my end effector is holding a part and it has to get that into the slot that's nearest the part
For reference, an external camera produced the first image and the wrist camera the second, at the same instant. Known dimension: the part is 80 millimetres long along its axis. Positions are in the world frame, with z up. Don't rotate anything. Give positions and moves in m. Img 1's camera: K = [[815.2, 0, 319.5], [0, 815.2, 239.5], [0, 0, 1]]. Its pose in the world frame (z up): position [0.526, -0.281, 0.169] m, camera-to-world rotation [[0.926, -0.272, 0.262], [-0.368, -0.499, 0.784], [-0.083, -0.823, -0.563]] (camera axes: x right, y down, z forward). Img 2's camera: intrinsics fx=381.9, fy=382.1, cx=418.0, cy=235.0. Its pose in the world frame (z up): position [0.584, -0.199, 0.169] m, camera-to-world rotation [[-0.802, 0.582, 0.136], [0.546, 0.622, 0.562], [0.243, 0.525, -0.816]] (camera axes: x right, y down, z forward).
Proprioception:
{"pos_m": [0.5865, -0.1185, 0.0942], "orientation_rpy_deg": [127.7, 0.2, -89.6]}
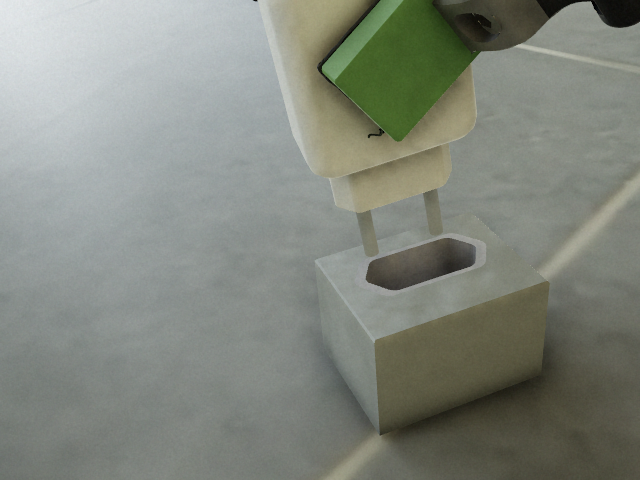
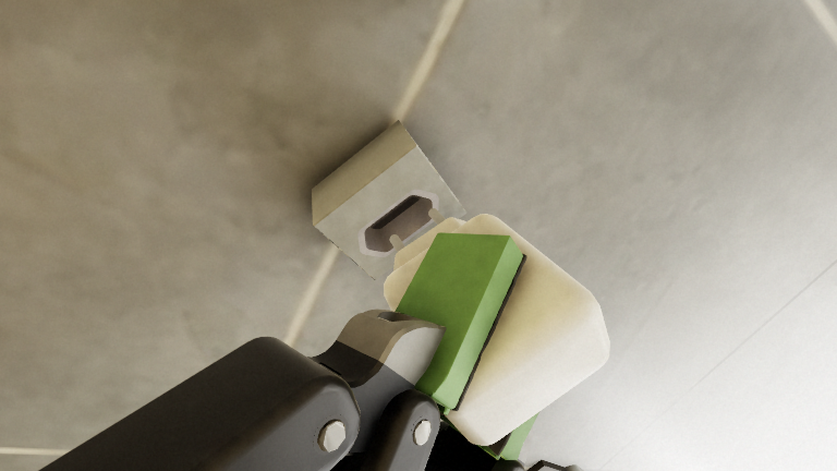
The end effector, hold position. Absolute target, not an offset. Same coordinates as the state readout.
[0.5865, -0.1185, 0.0942]
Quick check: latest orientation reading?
[127.7, 0.2, -89.6]
